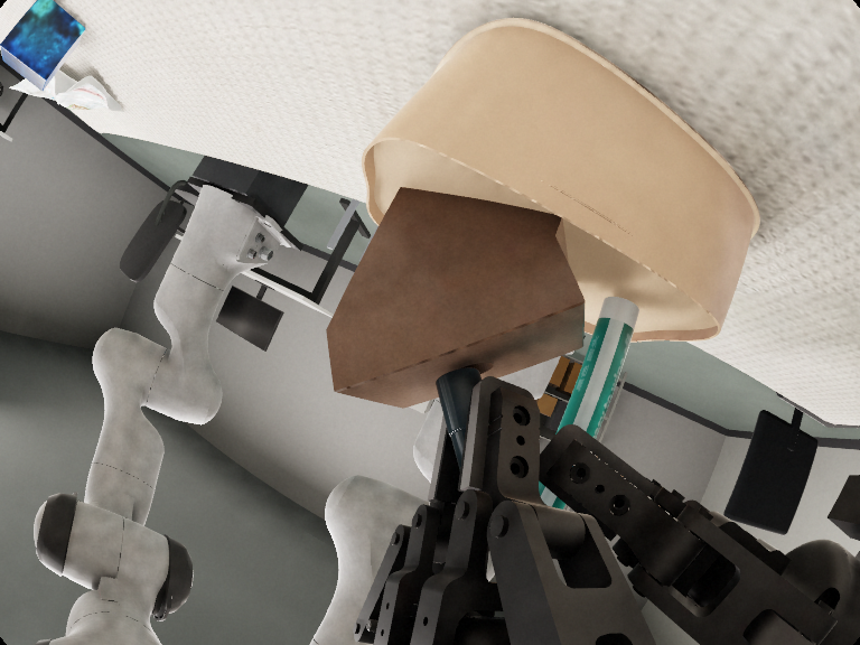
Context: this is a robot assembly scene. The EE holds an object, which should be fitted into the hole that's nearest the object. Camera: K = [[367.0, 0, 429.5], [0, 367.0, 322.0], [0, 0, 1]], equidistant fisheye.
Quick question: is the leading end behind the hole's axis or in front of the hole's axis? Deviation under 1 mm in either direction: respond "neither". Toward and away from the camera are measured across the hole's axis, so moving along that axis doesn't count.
In front
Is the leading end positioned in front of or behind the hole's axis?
In front
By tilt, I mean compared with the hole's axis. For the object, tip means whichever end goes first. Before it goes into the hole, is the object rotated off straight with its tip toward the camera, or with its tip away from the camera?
It's rotated with its tip away from the camera.
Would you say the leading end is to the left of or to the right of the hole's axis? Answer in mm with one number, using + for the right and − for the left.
-5
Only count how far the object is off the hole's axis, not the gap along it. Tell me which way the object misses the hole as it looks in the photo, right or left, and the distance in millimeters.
Left, 5 millimeters
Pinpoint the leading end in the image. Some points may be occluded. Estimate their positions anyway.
[457, 377]
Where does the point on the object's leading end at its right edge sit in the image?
[479, 371]
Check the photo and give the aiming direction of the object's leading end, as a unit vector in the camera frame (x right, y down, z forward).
[-0.22, -0.84, 0.50]
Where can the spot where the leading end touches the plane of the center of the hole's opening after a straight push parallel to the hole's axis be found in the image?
[455, 369]
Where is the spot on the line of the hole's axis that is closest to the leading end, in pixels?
[473, 379]
